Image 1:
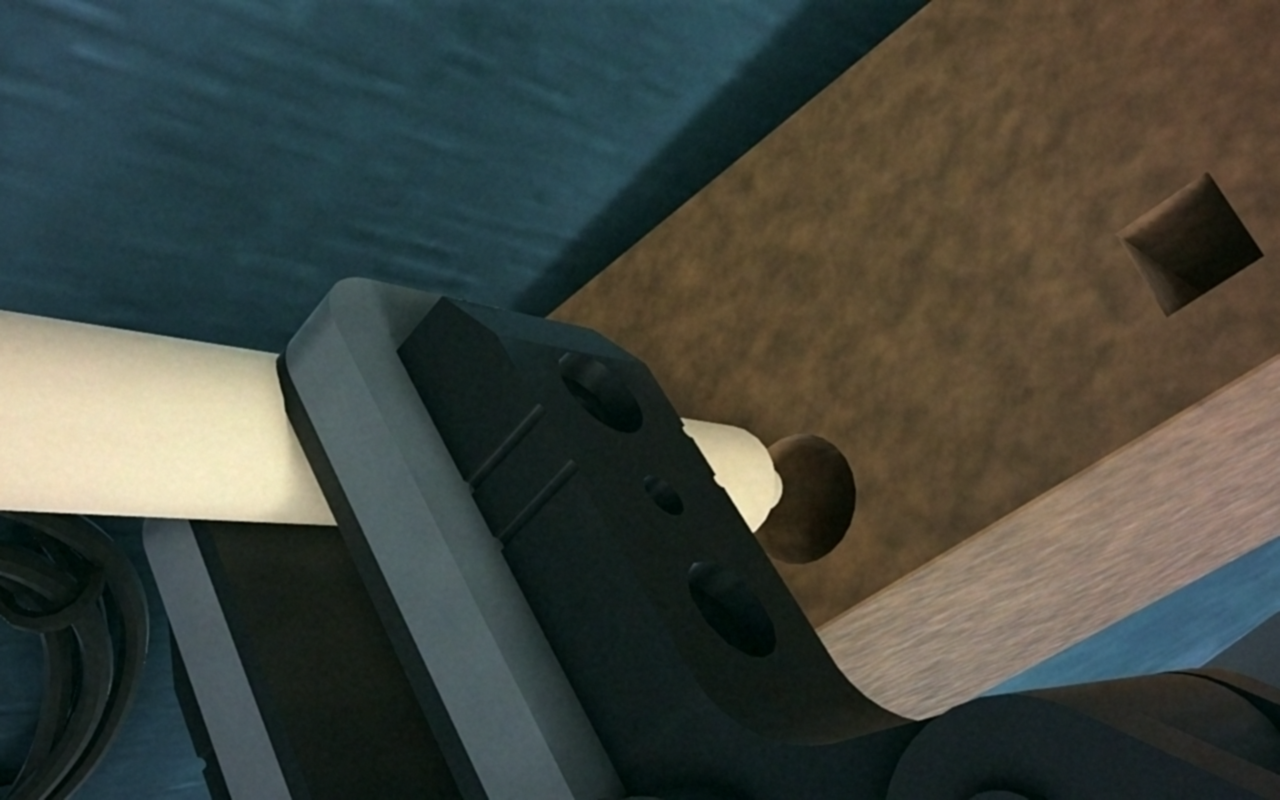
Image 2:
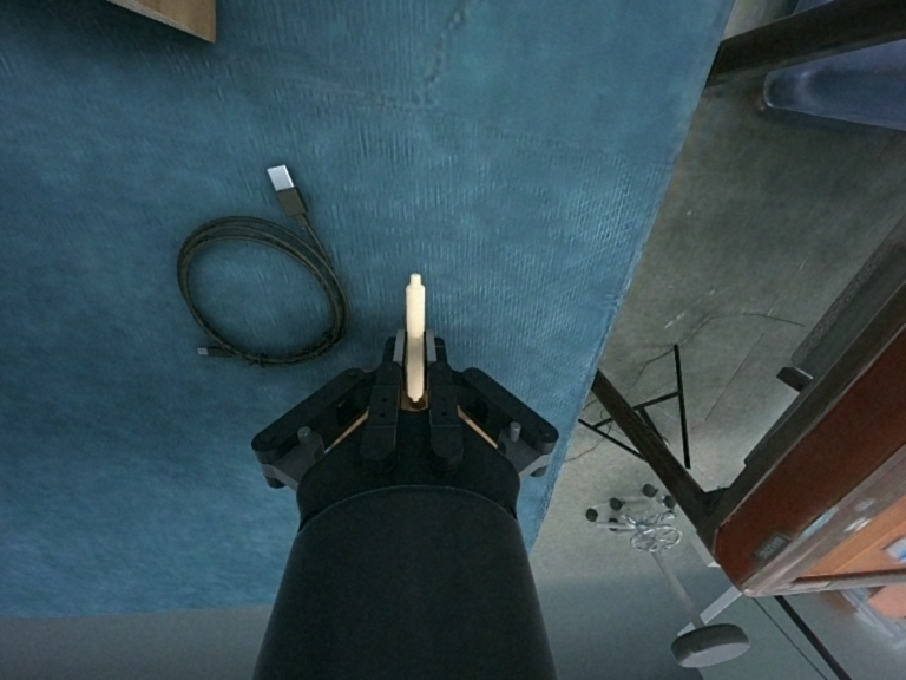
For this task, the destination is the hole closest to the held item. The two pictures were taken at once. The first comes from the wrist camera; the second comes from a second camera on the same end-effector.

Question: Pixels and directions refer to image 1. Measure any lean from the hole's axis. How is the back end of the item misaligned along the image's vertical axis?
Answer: Tilted down

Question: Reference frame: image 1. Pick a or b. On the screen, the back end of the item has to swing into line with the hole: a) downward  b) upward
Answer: b

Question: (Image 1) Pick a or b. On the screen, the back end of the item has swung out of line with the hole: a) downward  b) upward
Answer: a

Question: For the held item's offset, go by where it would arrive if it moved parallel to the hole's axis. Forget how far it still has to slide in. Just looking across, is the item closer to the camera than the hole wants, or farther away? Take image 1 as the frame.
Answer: farther away
